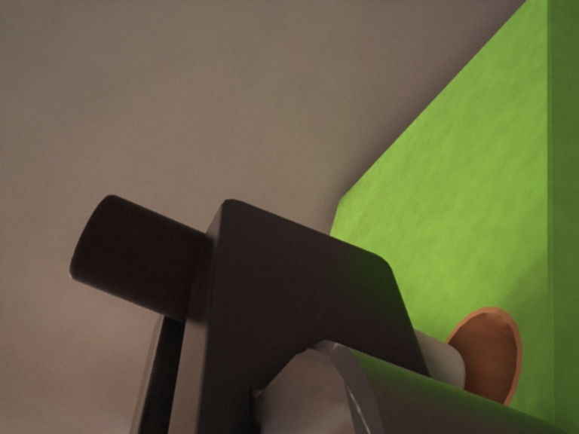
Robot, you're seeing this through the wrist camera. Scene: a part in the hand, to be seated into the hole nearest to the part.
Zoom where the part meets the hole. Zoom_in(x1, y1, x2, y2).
zoom_in(390, 254, 570, 434)
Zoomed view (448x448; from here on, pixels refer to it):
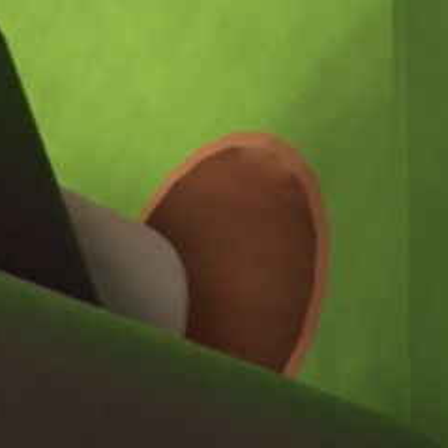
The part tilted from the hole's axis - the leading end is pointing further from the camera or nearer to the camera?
further
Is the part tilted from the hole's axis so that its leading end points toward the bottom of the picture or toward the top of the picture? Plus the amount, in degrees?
down, 1 degree
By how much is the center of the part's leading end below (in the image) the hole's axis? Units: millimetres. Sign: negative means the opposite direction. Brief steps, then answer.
Leading end at (125, 329), hole at (204, 291)
Gap along the axis ≈ 2.9 mm
Pushed straight in, it lands at (175, 351)
Its miss has a component of 66.7 px toward the bottom of the picture
Scale that way ≈ 20.55 px/mm
Offset = 66.7 / 20.55 = 3.2 mm
=> 3.2
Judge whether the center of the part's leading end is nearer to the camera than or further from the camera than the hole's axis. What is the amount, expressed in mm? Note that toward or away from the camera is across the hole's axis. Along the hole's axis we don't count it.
further, 0.6 mm
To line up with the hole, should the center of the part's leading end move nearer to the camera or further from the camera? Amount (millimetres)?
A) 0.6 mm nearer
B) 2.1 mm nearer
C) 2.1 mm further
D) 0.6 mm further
A
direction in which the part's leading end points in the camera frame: [0.88, 0.44, 0.20]
